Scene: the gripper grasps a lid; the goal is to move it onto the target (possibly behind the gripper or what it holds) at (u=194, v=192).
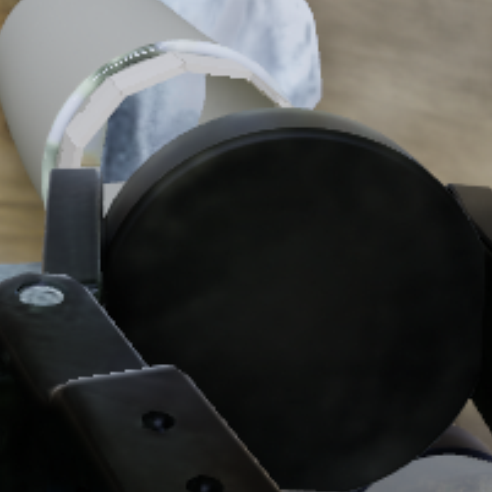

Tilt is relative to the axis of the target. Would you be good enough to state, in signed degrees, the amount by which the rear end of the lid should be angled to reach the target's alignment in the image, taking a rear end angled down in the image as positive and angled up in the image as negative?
+3°

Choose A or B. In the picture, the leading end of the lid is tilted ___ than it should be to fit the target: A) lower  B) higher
A

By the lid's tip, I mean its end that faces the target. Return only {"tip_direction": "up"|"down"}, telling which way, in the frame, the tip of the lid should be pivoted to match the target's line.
{"tip_direction": "up"}

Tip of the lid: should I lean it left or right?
Left.

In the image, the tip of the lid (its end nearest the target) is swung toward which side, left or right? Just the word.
right

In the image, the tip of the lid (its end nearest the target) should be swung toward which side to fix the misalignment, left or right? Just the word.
left
